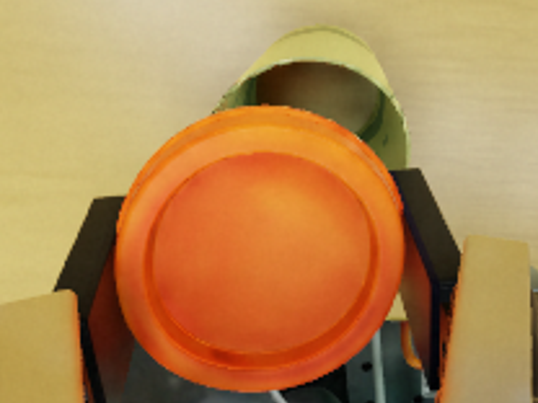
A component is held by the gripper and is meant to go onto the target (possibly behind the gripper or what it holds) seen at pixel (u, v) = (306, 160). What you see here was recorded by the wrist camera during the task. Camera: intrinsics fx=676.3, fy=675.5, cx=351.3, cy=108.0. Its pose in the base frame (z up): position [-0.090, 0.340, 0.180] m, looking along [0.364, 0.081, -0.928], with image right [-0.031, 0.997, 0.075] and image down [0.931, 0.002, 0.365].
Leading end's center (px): (261, 245)
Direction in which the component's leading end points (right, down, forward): [-0.10, -0.26, 0.96]
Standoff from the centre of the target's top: 24 mm
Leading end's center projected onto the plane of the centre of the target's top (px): (267, 183)
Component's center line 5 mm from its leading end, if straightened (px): (260, 261)
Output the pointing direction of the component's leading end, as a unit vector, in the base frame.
[0.11, -0.02, -0.99]
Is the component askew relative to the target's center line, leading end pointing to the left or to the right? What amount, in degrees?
1 degree left
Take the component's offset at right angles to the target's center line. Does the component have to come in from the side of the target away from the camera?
Yes
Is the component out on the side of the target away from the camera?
Yes
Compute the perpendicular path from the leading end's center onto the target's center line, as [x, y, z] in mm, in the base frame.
[-5.4, 8.3, 0.0]
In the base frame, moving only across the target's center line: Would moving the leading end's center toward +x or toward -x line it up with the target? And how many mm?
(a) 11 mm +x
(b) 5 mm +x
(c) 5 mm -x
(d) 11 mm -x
c
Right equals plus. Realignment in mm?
8 mm
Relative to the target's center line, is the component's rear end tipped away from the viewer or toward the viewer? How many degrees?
6 degrees toward
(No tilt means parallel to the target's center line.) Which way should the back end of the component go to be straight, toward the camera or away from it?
Away from the camera, by 6°.
